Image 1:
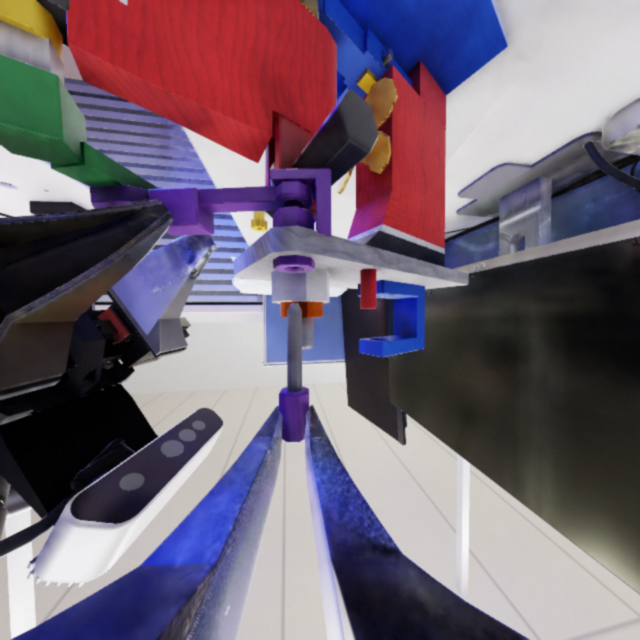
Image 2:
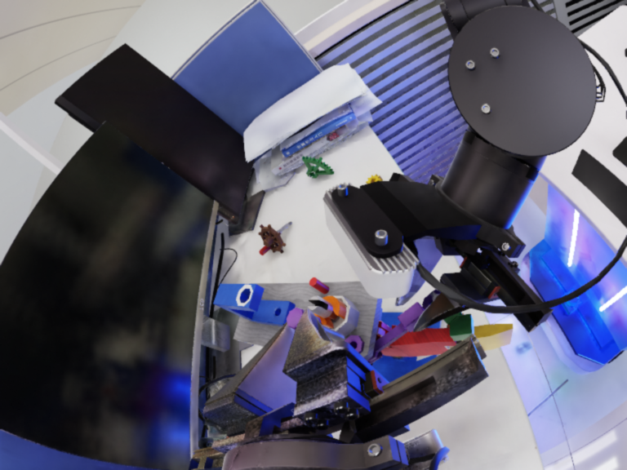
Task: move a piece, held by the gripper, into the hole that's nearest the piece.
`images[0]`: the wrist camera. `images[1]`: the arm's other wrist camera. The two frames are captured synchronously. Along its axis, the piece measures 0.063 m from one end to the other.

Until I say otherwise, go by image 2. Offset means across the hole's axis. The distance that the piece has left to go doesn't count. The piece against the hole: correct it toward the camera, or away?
toward the camera
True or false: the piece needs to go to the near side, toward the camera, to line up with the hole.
True
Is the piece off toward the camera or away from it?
away
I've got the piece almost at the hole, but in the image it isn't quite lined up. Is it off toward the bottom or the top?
top
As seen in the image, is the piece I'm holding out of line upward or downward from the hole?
upward
